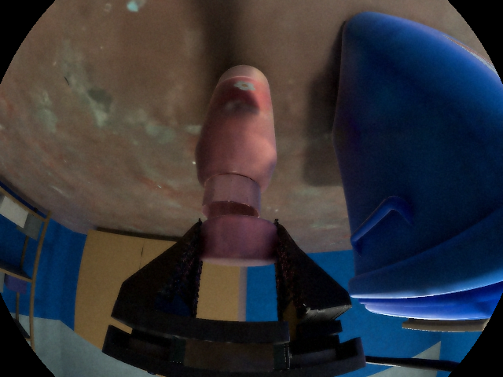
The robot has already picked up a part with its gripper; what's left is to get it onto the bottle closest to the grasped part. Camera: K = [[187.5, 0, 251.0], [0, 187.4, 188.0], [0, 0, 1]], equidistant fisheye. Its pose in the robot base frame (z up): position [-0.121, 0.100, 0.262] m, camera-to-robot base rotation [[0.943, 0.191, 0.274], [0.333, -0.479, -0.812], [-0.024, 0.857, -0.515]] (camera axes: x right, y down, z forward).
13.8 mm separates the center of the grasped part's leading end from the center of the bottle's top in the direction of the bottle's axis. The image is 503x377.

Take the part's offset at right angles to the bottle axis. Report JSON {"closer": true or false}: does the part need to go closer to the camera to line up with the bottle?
{"closer": false}
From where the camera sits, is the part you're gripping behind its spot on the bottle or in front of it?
In front
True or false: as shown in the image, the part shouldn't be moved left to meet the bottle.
False
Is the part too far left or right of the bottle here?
right
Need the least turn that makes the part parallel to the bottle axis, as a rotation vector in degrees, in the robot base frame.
[-2, -1, 0]
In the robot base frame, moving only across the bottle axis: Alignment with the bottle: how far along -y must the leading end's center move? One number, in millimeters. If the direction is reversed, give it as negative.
12
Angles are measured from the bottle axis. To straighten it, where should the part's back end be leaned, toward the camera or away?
It should be leaned toward the camera.
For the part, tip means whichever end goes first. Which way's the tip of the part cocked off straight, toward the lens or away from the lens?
Toward
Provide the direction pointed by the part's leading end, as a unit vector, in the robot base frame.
[-0.02, 0.03, -1.00]
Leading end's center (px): [239, 227]
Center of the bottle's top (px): [230, 214]
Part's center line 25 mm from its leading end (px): [237, 262]
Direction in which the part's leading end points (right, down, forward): [0.01, -0.87, 0.49]
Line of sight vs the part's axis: 72.7°
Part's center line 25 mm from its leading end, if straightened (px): [237, 261]
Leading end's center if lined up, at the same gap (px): [229, 230]
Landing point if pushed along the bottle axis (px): [240, 209]
